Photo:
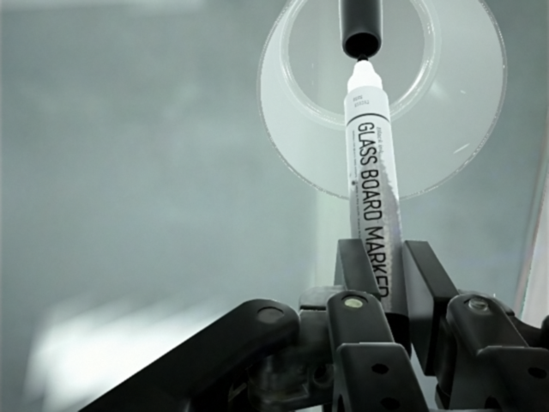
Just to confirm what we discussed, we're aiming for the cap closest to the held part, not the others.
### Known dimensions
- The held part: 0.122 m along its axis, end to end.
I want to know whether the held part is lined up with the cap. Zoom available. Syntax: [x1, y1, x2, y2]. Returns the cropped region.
[320, 10, 440, 130]
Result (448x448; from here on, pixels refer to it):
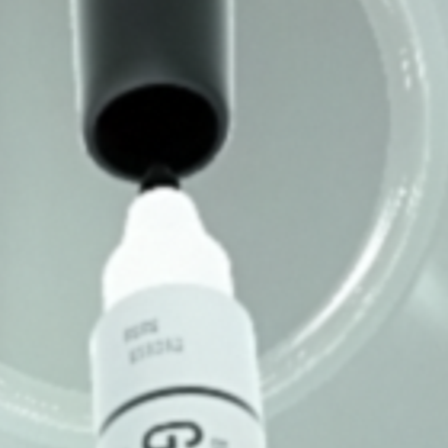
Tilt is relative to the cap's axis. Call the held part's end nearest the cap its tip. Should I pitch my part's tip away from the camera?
No.
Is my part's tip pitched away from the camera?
Yes.
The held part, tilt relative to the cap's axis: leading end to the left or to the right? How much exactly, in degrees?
left, 2 degrees
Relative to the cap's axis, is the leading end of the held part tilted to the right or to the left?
left
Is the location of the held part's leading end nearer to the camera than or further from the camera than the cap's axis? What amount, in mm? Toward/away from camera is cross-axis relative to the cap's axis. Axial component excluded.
nearer, 4.2 mm
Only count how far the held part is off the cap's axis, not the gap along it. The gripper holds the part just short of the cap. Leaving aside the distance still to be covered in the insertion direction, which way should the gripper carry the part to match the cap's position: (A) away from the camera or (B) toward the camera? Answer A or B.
A
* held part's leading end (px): [158, 167]
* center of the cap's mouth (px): [156, 132]
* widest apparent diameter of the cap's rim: 127 px
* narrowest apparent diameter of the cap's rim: 93 px
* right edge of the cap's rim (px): [219, 127]
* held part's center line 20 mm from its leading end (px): [169, 309]
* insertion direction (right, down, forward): [0.05, -0.86, 0.51]
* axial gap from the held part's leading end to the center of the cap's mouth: 9.4 mm
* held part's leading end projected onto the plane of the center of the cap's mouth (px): [155, 102]
